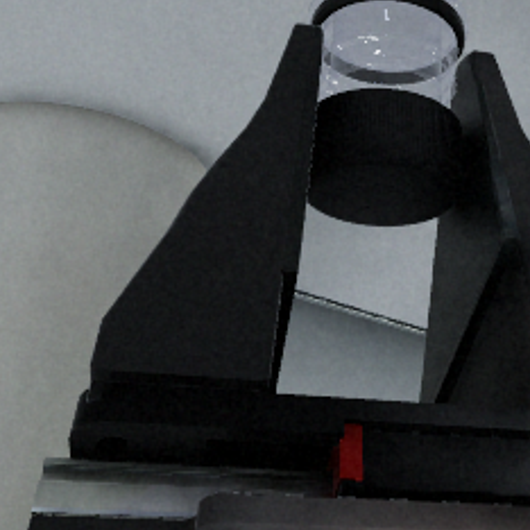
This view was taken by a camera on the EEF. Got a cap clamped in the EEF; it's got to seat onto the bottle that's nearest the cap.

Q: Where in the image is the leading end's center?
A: (383, 130)
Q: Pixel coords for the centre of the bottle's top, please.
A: (384, 100)
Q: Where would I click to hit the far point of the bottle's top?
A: (382, 132)
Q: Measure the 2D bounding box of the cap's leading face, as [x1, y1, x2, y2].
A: [303, 87, 461, 166]
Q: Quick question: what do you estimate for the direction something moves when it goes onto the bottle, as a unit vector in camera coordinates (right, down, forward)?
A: [0.02, -0.89, 0.46]
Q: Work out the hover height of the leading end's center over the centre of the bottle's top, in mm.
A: 5 mm
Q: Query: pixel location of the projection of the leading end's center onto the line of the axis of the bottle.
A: (383, 125)
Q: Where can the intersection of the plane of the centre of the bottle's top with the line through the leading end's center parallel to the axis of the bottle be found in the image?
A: (384, 105)
